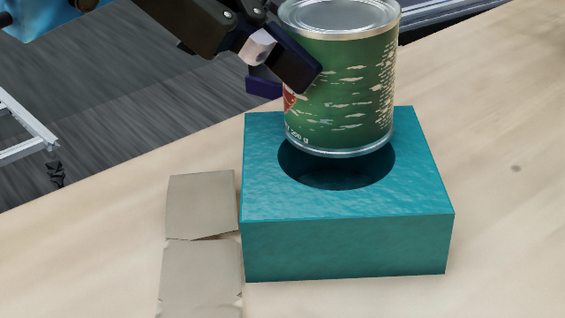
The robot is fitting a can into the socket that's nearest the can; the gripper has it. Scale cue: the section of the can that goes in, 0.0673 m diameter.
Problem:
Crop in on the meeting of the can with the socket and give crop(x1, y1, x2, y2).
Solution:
crop(200, 0, 490, 290)
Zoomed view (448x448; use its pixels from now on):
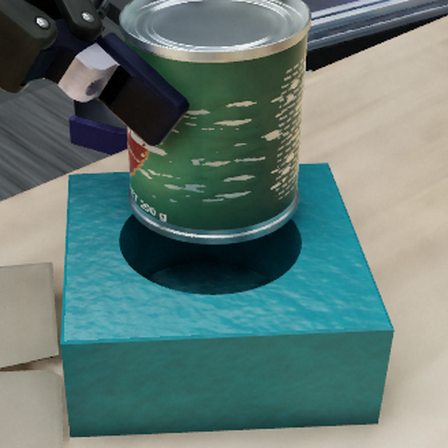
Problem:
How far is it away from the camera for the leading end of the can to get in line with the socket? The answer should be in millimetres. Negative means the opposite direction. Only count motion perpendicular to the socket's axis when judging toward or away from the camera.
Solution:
-25.4
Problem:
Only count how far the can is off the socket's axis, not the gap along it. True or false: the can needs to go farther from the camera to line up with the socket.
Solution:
False
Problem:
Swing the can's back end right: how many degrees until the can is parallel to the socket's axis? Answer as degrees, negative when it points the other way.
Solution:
1
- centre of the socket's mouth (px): (209, 238)
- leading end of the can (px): (213, 197)
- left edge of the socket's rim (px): (119, 236)
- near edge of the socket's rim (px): (208, 294)
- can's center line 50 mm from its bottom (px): (213, 81)
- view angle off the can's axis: 58 deg
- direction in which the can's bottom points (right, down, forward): [0.05, 0.82, 0.57]
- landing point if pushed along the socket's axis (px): (212, 201)
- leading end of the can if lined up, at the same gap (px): (209, 233)
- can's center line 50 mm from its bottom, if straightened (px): (215, 82)
